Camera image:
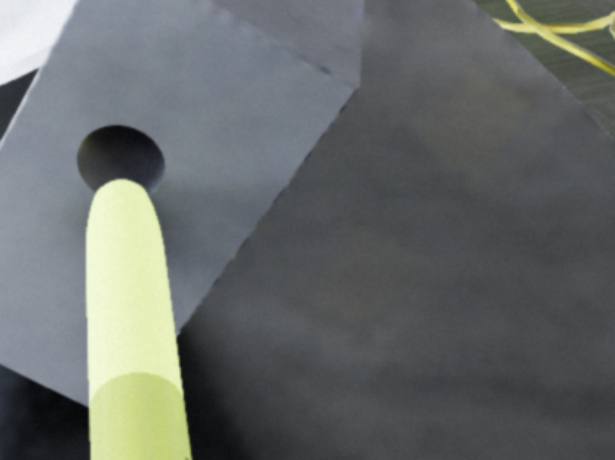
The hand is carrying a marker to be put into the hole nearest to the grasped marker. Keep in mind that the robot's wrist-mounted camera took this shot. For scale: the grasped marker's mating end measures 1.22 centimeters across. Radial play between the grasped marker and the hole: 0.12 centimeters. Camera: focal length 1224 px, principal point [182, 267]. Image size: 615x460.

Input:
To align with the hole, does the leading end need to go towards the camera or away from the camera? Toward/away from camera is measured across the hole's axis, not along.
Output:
towards
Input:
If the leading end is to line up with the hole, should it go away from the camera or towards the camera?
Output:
towards
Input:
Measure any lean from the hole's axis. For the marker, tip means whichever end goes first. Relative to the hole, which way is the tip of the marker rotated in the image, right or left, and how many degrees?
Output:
Left, 12 degrees
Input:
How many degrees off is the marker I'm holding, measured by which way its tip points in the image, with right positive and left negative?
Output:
-12°
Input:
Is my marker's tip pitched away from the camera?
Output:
Yes.
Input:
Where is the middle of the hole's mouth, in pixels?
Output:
[121, 164]
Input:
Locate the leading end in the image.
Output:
[121, 200]
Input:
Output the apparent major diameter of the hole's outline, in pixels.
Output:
90 px
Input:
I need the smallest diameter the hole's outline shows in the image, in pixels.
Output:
75 px
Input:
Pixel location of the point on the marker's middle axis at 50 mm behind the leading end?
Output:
[136, 403]
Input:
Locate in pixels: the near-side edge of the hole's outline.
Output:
[133, 127]
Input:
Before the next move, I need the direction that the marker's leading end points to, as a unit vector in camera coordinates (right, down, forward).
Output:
[-0.08, -0.58, 0.81]
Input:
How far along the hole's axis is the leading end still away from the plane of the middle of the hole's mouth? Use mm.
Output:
2.1 mm
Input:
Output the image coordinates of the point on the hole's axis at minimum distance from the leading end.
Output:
[118, 171]
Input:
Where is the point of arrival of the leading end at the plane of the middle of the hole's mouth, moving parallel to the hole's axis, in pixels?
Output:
[123, 193]
